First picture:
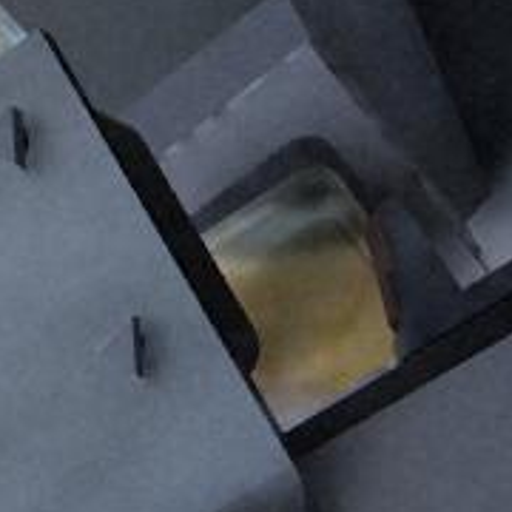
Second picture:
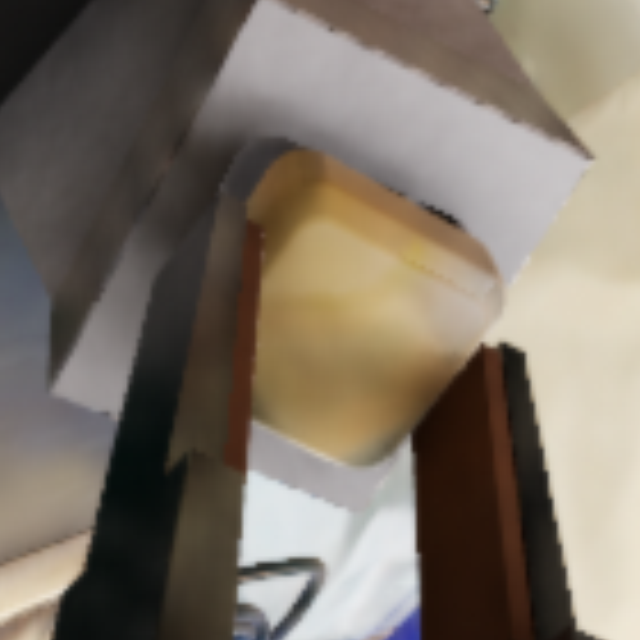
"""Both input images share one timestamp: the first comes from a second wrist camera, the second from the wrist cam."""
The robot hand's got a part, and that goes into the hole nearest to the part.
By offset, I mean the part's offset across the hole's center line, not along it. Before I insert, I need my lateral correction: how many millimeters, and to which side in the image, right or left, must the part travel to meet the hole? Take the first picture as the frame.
0.8 mm, right
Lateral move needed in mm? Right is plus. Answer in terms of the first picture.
0.8 mm
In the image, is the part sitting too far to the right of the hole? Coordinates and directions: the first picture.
No
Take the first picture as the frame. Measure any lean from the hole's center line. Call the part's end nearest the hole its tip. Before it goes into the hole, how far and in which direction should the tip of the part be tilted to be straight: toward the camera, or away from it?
3° toward the camera
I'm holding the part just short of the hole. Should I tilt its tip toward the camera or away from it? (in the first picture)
Toward the camera.
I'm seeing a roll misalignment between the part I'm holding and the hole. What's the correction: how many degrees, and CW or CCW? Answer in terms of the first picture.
4° CCW
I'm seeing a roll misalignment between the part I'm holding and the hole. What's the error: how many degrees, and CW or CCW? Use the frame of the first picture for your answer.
4° CW
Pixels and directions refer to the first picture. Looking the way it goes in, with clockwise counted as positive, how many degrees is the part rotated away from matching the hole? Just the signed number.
+4
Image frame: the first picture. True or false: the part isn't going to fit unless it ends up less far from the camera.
True
